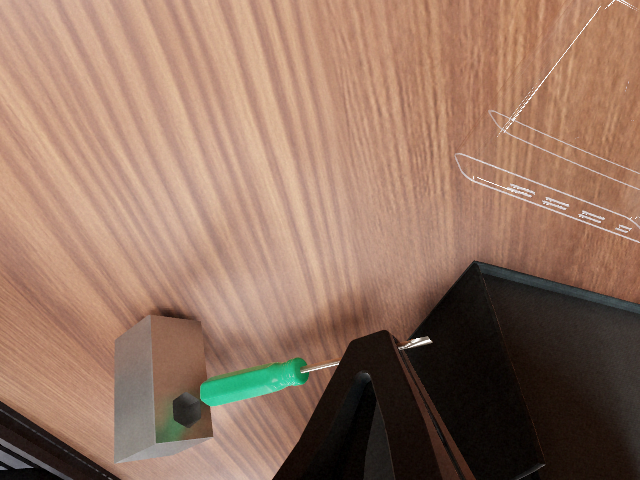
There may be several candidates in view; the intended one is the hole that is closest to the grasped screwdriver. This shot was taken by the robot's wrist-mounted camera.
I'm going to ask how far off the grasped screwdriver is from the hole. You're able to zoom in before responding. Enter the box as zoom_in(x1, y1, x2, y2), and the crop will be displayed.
zoom_in(160, 330, 290, 460)
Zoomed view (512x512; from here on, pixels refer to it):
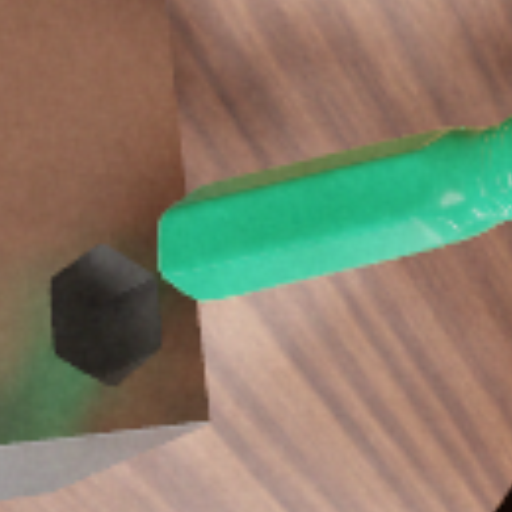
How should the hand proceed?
Tilt the grasped screwdriver's rear end 9° toward the top of the picture, pivoting on its leading end. Shift the grasped screwdriver 2 mm toward the bottom of the picture and 8 mm toward the viewer. Then guide it straight in.
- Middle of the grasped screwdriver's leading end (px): (186, 247)
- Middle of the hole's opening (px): (106, 313)
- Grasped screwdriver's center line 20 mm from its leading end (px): (317, 216)
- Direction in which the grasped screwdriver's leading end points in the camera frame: [-0.79, 0.34, 0.51]
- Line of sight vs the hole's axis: 37°
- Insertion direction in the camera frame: [-0.74, 0.49, 0.46]
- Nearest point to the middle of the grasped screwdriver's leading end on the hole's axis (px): (139, 297)
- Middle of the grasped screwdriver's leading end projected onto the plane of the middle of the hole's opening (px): (154, 263)
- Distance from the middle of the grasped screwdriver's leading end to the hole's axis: 8 mm
